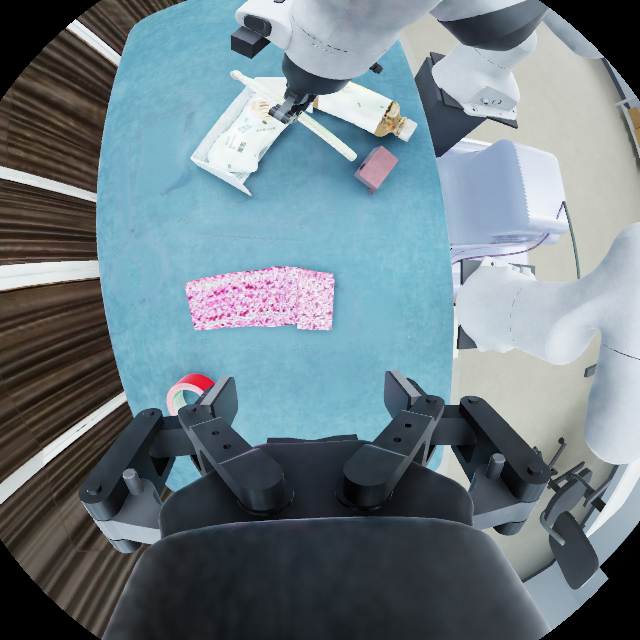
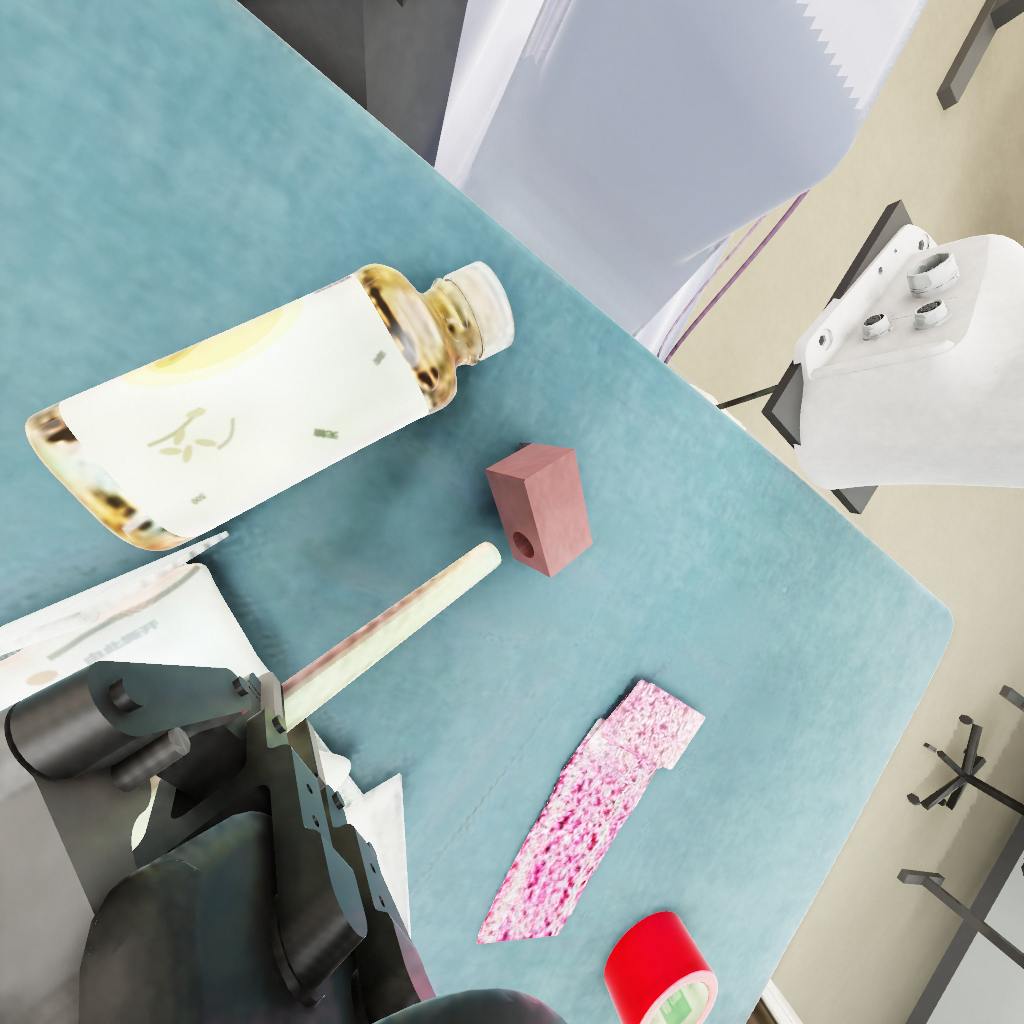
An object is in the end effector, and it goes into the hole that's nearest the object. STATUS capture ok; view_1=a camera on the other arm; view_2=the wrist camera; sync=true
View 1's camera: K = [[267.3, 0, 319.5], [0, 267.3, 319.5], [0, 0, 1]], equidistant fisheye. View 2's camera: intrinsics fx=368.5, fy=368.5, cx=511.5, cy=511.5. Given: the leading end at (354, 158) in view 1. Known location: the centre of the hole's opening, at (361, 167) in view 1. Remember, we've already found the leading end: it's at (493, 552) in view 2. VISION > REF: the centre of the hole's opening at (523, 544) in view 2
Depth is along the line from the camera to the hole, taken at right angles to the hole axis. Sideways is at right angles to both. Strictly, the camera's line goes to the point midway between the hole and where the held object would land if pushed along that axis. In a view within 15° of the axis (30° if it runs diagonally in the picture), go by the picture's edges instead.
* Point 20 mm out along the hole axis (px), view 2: (496, 564)
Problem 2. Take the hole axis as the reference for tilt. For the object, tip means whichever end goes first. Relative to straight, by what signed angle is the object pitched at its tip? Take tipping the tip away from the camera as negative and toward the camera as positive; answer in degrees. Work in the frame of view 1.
-5°
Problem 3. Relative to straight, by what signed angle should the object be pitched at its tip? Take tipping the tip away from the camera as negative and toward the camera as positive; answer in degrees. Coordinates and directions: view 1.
+5°
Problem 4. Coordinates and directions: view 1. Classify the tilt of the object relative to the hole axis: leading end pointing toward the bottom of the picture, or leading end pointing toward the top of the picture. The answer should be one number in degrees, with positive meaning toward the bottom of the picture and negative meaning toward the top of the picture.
4
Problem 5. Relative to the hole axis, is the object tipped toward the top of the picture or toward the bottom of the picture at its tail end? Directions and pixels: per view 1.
Up
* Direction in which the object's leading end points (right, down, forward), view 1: [0.76, 0.42, 0.49]
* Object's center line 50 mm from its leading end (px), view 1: (330, 138)
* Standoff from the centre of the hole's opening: 17.4 mm
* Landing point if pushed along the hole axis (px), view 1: (362, 164)
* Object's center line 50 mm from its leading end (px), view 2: (418, 608)
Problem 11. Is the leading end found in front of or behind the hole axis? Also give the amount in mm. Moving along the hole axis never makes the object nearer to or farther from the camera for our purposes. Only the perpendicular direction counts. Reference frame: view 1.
Behind, 5.2 mm
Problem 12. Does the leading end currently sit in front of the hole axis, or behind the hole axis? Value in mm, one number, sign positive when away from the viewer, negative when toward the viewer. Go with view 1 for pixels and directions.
5.2
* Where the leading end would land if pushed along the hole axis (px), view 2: (516, 535)
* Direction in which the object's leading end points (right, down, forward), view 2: [0.68, -0.47, 0.56]
